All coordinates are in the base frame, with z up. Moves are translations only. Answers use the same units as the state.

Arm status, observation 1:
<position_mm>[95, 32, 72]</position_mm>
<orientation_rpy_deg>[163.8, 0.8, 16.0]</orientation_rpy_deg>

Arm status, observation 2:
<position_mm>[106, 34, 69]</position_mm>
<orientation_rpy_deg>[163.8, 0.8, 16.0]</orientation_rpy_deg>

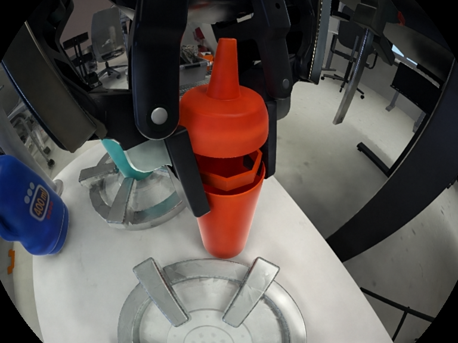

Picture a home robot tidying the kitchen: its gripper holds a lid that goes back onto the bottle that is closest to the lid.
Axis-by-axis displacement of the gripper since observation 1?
[11, 2, -3]
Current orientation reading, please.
[163.8, 0.8, 16.0]
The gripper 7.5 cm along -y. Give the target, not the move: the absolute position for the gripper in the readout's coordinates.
[106, -41, 69]
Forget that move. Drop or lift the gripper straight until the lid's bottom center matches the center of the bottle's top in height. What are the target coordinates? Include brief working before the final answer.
Now at [106, 34, 69]
Move by [0, 0, -11]
x: 106 + 0 = 106
y: 34 + 0 = 34
z: 69 - 11 = 58
Answer: [106, 34, 58]
